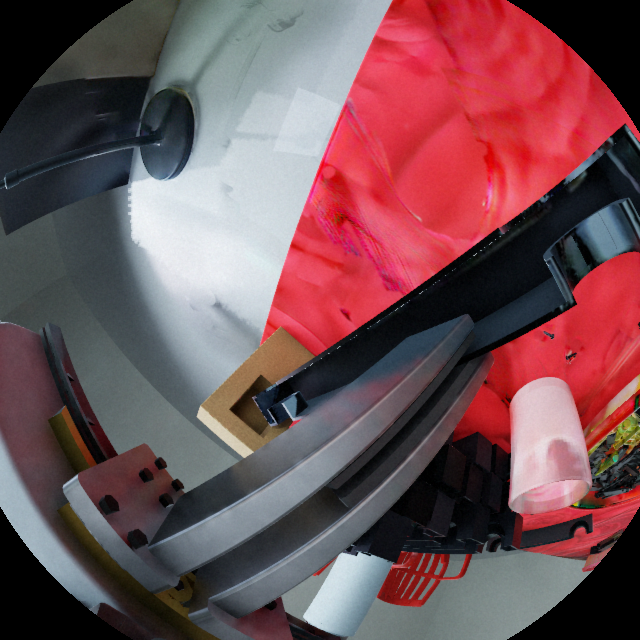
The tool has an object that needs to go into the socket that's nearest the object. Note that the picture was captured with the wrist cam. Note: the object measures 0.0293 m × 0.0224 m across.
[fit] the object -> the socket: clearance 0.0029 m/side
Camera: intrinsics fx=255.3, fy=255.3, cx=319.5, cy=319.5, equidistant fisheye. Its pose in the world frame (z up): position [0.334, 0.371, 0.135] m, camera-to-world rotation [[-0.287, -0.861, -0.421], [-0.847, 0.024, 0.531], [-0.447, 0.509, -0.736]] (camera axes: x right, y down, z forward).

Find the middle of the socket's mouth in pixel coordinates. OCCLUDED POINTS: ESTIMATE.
(261, 405)
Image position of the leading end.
(278, 401)
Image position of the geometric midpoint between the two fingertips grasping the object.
(446, 348)
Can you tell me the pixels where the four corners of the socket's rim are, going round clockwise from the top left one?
(260, 374), (291, 400), (263, 438), (229, 409)
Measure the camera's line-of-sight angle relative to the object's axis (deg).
25 degrees
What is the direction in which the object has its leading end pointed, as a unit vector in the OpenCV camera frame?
[-0.51, 0.44, 0.74]
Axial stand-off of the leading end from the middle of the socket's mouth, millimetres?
3.0 mm
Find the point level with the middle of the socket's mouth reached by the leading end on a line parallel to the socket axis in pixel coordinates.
(276, 402)
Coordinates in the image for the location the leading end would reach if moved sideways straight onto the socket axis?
(263, 403)
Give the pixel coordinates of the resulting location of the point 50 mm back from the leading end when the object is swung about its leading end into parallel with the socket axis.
(313, 372)
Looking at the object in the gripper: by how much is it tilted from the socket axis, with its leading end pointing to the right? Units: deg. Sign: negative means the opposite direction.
-2
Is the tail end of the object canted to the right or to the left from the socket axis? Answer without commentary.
right
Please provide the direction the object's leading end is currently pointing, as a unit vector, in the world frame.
[-0.54, 0.84, -0.09]
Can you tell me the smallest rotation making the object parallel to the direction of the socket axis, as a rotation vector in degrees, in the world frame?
[4, 3, 5]
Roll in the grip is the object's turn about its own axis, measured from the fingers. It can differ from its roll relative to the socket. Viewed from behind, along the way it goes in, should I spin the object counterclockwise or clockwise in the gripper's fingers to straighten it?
counterclockwise
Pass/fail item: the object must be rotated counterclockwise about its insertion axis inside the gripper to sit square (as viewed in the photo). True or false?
True
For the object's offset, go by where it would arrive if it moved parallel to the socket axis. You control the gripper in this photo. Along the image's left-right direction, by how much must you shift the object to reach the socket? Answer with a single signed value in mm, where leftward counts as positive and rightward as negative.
+10.4 mm
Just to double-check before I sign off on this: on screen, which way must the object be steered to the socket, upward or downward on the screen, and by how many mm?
Downward, 4.2 mm
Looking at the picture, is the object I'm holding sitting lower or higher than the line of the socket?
higher
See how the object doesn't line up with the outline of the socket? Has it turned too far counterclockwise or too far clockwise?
clockwise
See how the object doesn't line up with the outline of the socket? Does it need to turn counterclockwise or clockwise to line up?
counterclockwise
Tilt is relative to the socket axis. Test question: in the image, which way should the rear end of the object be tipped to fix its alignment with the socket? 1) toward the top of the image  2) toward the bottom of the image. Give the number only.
1
